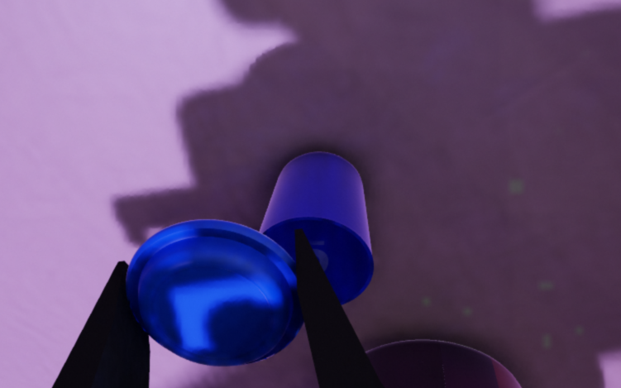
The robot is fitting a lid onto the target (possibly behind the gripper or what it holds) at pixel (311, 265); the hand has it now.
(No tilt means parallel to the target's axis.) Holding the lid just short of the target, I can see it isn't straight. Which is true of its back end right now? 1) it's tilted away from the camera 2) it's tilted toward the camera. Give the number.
2

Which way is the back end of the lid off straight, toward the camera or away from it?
Toward the camera, by 4.7°.

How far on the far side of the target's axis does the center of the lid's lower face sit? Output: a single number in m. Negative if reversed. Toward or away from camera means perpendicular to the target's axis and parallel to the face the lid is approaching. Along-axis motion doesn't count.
-0.0130

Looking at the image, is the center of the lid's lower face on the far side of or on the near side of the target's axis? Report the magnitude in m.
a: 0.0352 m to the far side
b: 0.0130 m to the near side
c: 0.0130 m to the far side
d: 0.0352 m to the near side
b

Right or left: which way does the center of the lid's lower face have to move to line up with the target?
Right

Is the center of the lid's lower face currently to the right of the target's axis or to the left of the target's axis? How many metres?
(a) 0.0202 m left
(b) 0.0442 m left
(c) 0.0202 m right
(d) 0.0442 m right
a

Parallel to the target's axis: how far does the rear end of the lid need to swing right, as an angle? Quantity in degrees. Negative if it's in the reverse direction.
-1.2
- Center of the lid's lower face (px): [216, 292]
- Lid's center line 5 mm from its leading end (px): [212, 308]
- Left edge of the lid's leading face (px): [128, 277]
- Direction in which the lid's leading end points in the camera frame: [0.15, -0.55, 0.82]
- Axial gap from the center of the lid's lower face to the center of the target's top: 0.0286 m
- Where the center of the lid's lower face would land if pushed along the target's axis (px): [237, 211]
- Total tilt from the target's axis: 4.8 degrees
